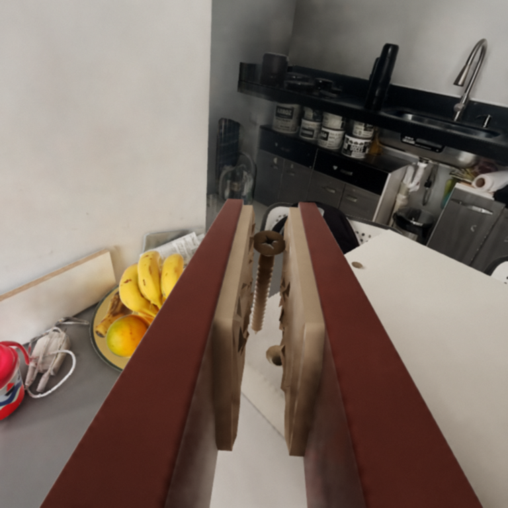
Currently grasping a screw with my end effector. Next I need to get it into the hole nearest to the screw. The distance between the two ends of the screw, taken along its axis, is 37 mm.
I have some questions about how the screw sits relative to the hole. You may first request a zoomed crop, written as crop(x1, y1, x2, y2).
crop(160, 200, 350, 390)
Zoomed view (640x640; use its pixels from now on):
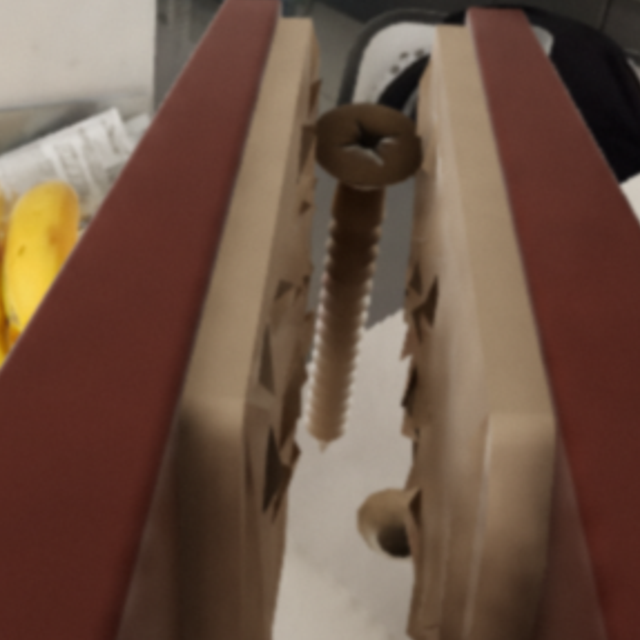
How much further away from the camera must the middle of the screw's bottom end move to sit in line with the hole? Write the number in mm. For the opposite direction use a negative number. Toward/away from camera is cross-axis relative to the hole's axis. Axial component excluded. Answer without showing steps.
-2.4
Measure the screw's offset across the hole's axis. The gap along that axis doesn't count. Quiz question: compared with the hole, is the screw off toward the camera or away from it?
Away from it
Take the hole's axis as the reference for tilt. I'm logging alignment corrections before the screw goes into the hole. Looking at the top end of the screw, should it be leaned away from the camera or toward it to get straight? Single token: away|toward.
away
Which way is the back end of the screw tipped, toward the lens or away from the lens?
Toward the lens
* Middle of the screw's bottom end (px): x=321, y=453
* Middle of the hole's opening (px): x=401, y=524
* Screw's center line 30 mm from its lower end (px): x=357, y=212
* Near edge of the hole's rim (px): x=397, y=555
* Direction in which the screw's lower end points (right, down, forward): [-0.08, 0.71, 0.70]
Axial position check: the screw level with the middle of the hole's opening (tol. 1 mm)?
No
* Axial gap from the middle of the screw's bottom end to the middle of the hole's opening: 3.7 mm
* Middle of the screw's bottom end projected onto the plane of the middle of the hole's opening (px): x=316, y=482
